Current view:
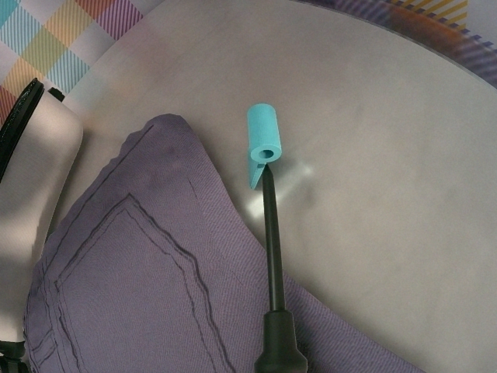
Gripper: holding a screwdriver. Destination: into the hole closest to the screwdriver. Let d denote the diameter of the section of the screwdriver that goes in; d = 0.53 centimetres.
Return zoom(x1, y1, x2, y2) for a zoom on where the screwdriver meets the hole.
zoom(220, 140, 320, 240)
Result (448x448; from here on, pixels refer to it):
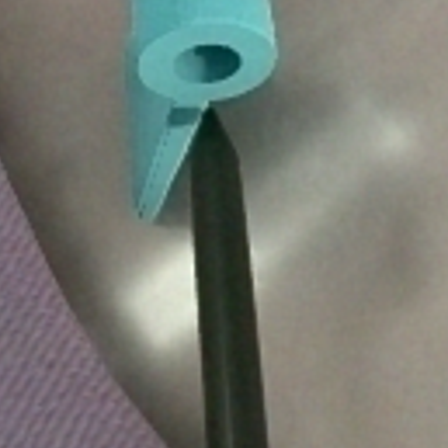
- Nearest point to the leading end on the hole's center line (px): [207, 67]
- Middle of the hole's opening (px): [206, 64]
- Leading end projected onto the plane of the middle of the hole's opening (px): [209, 110]
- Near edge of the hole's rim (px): [204, 44]
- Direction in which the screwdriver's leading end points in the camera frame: [-0.02, -0.78, 0.63]
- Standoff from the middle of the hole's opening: 0 mm
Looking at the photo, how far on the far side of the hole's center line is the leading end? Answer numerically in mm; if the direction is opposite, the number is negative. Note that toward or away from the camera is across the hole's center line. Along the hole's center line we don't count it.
9
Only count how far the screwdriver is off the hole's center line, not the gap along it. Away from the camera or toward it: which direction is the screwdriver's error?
Away from the camera.
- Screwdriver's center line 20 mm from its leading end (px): [223, 268]
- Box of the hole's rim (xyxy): [171, 44, 241, 83]
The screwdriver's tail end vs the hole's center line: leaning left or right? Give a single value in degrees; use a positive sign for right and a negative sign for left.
-1
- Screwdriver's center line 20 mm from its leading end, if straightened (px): [227, 290]
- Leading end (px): [209, 112]
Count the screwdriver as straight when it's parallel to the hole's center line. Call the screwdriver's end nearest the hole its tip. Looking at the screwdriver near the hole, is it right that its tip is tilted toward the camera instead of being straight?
No
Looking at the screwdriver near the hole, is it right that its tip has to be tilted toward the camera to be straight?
Yes
